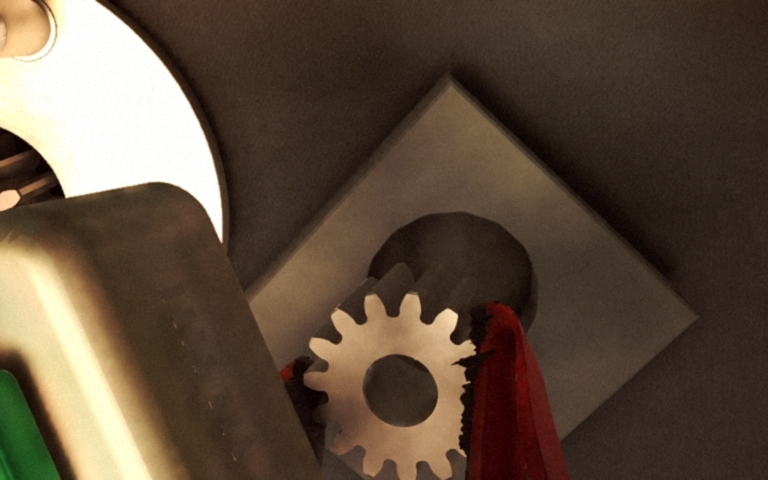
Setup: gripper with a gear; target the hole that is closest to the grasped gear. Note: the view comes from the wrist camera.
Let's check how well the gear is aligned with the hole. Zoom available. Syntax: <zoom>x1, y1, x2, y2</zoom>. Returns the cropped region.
<zoom>260, 120, 620, 480</zoom>
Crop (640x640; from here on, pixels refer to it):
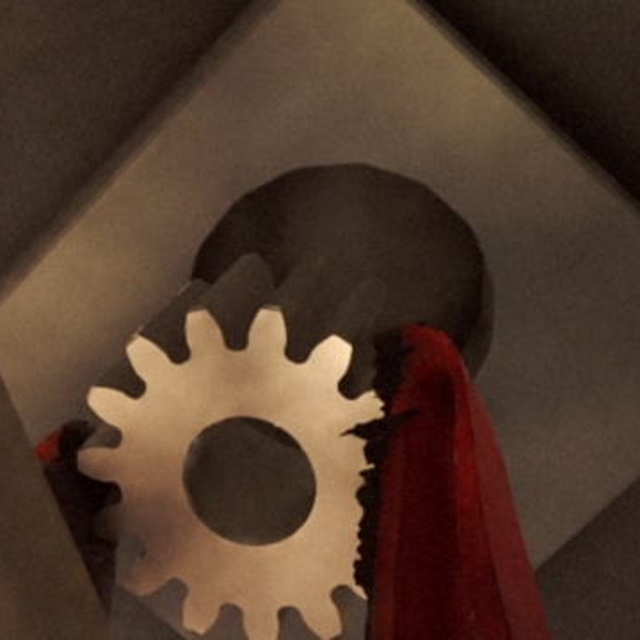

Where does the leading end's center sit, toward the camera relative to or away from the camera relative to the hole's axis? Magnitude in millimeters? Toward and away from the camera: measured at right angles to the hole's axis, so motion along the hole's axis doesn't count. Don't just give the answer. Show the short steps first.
Leading end at [294, 406], hole at [339, 312]
Gap along the axis ≈ 18.8 mm
Pushed straight in, it lands at [294, 354]
Its miss has a component of 39.1 px away from the camera
Scale that way ≈ 6.59 px/mm
Offset = 39.1 / 6.59 = 5.9 mm
So: Away, 5.9 mm

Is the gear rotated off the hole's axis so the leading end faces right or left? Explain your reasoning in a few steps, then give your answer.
Leading end at [294, 406]
20 mm back along its center line: [259, 464]
If it were straight, that would be at [295, 474]
The difference has a component of 35.7 px left
At about 8.47 px/mm, that's 35.7 / 8.47 = 4.2 mm
Its back end leans asin(4.2 / 20) = 12° that way, so its leading end points right
So: Right

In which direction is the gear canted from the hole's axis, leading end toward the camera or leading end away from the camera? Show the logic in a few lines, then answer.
Leading end at [294, 406]
20 mm back along its center line: [259, 464]
If it were straight, that would be at [295, 474]
The difference has a component of 10.4 px toward the camera
At about 7.75 px/mm, that's 10.4 / 7.75 = 1.3 mm
Its back end leans asin(1.3 / 20) = 4° that way, so its leading end points away from the camera
So: Away
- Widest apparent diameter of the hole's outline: 310 px
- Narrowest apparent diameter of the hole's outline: 288 px
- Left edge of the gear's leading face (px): [140, 402]
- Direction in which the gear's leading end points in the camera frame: [0.26, -0.21, 0.94]
